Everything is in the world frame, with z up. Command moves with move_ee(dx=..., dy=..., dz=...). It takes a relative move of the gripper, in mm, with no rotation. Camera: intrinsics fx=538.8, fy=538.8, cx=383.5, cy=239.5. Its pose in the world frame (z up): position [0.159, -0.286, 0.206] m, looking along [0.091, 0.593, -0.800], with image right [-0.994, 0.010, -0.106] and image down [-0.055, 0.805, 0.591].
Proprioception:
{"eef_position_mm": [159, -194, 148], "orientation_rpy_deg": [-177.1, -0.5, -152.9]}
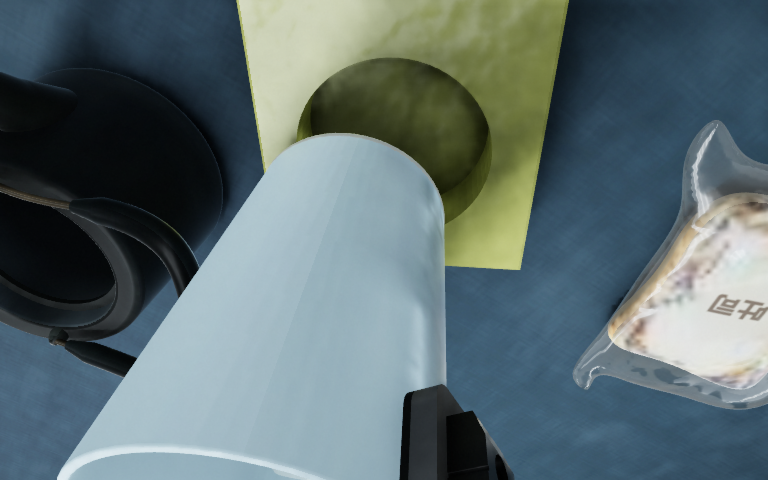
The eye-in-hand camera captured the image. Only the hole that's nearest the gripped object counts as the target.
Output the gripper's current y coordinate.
-194
